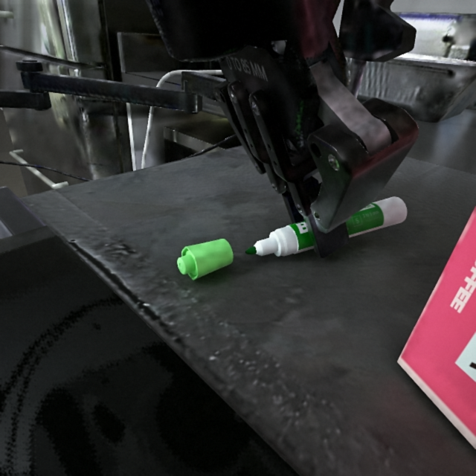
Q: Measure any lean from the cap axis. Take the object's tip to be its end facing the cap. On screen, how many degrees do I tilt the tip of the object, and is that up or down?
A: 3°, down
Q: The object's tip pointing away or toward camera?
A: away
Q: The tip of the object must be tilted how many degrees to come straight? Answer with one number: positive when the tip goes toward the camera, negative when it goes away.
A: +14°
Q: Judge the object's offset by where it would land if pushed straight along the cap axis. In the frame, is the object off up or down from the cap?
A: down
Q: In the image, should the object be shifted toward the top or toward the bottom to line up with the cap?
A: Toward the top
